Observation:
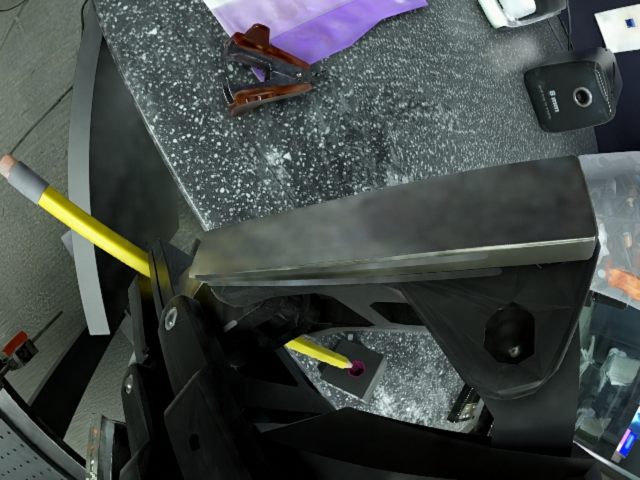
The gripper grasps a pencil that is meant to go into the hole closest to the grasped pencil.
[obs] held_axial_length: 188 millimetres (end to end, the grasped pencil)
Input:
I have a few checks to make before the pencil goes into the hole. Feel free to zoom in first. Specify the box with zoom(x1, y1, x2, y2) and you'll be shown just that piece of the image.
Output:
zoom(310, 310, 410, 410)
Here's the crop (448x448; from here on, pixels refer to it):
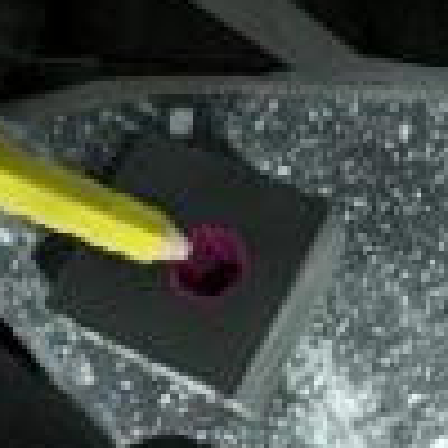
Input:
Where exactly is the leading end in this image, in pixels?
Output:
[198, 255]
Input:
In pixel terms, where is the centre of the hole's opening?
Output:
[208, 264]
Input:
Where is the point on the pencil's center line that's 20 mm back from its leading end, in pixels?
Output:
[109, 219]
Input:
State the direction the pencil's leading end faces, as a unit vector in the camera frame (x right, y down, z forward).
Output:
[0.62, 0.52, 0.59]
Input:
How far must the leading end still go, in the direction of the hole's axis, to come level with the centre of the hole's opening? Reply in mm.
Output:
Hard to tell when looking along the axis: about 0 to 13 mm. A look from the side would settle it.
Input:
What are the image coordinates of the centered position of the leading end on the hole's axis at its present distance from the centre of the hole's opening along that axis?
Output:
[201, 256]
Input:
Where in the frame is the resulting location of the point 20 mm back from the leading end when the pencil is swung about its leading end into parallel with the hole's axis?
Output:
[172, 220]
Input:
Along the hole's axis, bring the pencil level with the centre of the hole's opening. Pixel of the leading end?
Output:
[204, 263]
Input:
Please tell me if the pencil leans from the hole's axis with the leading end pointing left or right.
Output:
right
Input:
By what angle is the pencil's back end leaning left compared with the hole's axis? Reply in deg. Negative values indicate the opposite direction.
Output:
23.1
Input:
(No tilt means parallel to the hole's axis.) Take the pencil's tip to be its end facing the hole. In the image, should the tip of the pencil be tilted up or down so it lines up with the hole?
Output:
up
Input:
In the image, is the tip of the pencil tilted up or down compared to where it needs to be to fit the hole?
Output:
down
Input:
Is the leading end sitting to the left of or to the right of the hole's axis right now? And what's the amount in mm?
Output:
0 mm
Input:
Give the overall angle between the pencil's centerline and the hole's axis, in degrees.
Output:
23.4
